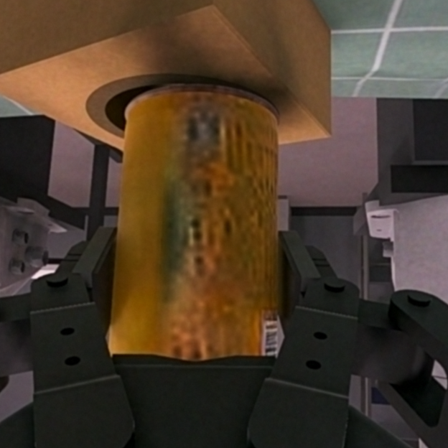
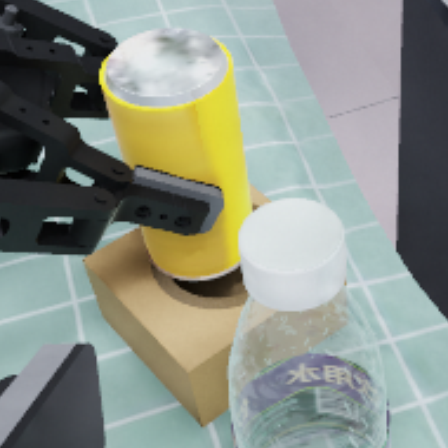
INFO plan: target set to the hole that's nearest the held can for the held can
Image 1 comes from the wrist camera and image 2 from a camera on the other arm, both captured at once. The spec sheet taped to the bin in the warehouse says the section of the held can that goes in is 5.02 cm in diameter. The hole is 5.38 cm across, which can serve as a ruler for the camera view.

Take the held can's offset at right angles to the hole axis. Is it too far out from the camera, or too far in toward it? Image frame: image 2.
Too far out from the camera, 7.3 mm.

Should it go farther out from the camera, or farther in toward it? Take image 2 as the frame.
Farther in toward the camera, 7.3 mm.

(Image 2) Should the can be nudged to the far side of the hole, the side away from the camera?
No

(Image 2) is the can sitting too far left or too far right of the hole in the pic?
too far left

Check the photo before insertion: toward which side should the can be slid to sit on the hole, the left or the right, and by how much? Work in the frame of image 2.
The right, 8.6 mm
